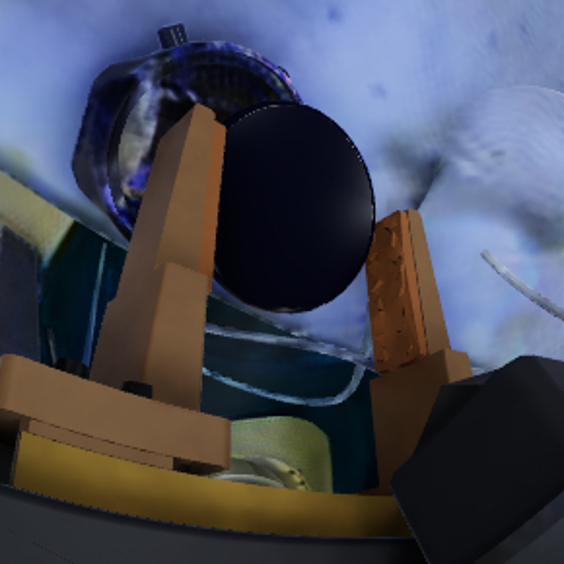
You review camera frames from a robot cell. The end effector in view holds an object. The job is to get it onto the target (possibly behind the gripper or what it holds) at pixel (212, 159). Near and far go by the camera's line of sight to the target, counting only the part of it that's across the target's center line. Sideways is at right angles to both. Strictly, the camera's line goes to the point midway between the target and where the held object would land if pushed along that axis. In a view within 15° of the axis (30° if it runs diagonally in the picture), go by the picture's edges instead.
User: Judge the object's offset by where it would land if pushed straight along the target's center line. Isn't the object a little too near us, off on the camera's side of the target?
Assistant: No
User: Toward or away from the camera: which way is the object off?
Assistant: Away from the camera
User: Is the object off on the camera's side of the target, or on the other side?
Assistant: the other side
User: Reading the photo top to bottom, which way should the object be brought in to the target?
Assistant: Toward the top
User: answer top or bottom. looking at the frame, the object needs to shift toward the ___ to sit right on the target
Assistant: top
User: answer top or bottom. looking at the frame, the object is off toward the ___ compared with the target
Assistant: bottom
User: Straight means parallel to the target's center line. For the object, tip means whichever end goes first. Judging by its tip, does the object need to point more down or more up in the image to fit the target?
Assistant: up
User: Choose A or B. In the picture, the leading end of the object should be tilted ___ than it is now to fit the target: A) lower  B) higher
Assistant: B
